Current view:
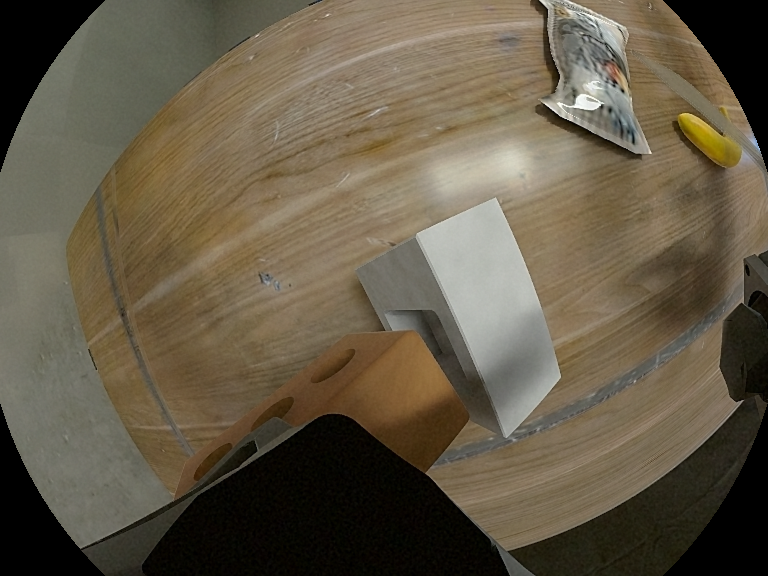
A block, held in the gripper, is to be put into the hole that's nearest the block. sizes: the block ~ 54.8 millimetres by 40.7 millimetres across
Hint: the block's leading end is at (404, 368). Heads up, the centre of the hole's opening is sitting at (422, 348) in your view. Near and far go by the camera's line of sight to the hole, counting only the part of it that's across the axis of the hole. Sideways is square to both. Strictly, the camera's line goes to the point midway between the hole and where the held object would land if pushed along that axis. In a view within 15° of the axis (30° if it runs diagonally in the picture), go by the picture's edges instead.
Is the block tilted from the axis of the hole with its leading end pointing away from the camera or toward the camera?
away
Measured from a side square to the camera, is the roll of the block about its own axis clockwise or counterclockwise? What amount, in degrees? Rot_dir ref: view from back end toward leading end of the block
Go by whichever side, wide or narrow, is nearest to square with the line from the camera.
clockwise, 27 deg
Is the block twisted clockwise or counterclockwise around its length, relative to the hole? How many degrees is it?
0 deg
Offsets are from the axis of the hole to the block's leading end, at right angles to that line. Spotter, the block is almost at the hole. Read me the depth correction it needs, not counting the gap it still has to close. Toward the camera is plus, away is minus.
-14.4 mm
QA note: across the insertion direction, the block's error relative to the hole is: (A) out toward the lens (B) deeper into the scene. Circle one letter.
A
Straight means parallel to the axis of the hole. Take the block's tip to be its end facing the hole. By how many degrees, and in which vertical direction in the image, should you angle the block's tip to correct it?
10° down
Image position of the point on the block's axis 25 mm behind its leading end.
(359, 411)
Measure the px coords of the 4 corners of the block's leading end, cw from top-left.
(350, 331), (418, 326), (473, 413), (395, 393)
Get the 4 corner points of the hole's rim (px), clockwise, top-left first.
(382, 310), (435, 309), (475, 398), (414, 372)
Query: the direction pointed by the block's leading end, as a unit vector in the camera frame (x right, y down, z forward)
[0.68, -0.53, 0.50]
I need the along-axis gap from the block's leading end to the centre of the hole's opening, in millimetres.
16.8 mm
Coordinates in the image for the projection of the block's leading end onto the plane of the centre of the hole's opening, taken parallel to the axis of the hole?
(435, 347)
